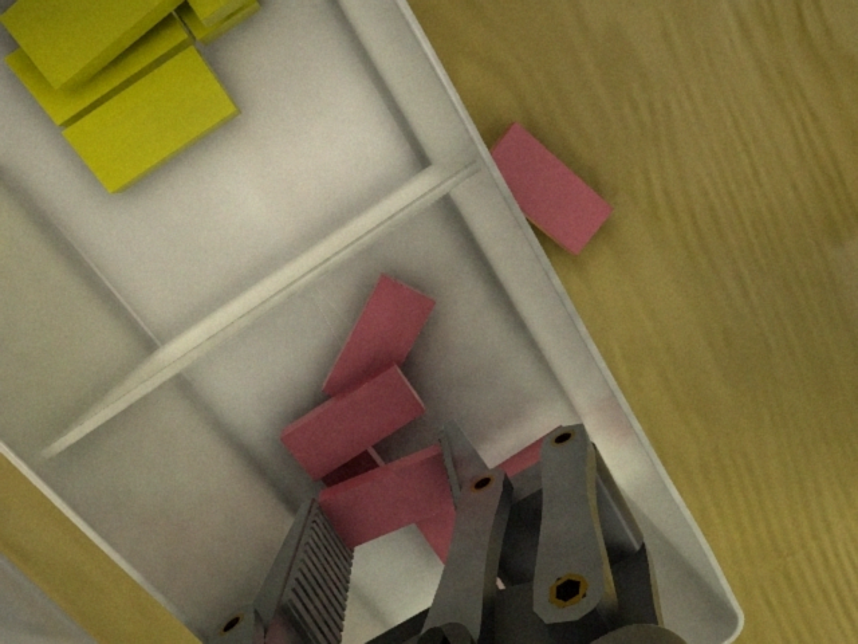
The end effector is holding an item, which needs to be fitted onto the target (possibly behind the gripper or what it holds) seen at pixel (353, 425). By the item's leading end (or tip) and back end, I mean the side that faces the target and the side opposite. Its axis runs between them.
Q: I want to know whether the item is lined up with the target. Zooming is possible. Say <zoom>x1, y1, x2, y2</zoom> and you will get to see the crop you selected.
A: <zoom>230, 294, 580, 644</zoom>
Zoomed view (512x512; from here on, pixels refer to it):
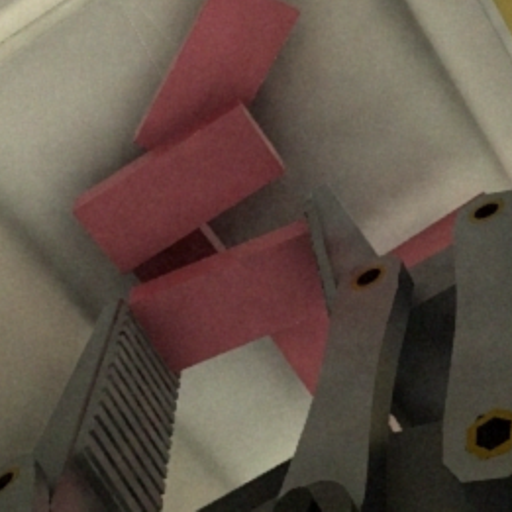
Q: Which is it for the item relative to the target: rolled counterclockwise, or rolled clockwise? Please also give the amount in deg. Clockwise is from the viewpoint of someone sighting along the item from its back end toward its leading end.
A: 11° clockwise
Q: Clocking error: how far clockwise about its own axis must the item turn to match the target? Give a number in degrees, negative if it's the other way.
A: -11
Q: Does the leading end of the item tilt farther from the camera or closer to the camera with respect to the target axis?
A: Farther
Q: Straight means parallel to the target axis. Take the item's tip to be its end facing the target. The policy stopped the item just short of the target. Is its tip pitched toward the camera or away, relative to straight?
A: Its tip is pitched away from the camera.
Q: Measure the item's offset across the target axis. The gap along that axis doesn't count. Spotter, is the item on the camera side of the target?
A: No
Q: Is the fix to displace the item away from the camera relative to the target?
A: No
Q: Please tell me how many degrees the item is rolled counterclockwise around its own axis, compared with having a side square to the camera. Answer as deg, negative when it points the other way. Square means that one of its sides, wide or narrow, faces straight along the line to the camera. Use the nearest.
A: 19
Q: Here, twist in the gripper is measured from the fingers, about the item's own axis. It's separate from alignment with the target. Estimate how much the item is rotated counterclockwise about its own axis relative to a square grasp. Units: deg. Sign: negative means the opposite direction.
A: -8
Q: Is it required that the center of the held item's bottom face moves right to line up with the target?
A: No
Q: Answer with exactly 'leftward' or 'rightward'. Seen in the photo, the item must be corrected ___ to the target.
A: leftward
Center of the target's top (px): (179, 192)
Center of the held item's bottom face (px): (238, 287)
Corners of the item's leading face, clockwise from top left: (131, 287), (313, 214), (343, 286), (165, 359)
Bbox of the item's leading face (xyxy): [131, 214, 343, 359]
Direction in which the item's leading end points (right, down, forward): [-0.09, -0.19, 0.98]
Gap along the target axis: 0.38 cm
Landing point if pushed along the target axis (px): (237, 278)
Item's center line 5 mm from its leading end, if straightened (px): (240, 299)
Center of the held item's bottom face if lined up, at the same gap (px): (179, 199)
